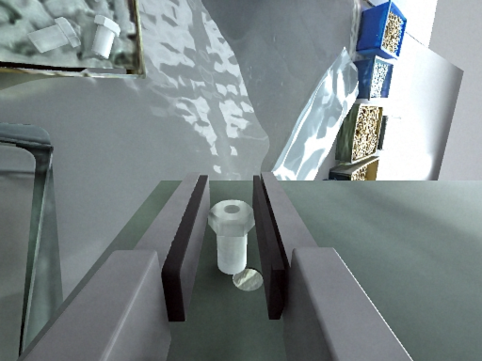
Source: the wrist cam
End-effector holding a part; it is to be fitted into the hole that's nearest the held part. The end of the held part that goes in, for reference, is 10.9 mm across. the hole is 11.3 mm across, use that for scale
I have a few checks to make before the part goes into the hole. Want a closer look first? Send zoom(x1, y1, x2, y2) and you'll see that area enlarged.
zoom(160, 200, 290, 330)
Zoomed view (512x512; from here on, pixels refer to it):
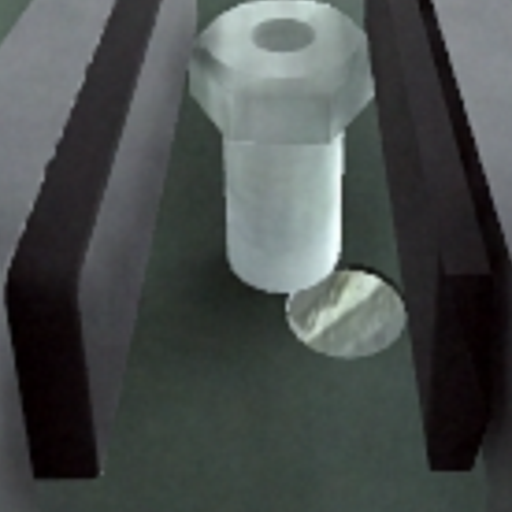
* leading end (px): (283, 254)
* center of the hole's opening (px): (346, 308)
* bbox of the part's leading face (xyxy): [227, 215, 339, 298]
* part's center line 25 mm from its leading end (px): (282, 35)
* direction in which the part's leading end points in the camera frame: [-0.01, 0.92, 0.40]
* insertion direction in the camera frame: [0.00, 0.92, 0.40]
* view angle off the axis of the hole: 43°
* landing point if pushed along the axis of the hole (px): (284, 268)

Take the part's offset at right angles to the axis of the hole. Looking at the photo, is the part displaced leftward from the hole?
Yes

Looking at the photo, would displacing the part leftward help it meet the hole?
No

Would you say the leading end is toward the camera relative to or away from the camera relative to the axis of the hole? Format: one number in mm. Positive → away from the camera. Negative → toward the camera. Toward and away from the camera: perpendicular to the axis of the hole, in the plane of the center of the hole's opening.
4.9

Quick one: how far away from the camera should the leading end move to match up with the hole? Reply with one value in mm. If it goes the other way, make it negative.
-4.9

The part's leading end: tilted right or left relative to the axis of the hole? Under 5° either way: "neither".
neither

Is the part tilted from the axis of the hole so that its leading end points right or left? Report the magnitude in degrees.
left, 1°
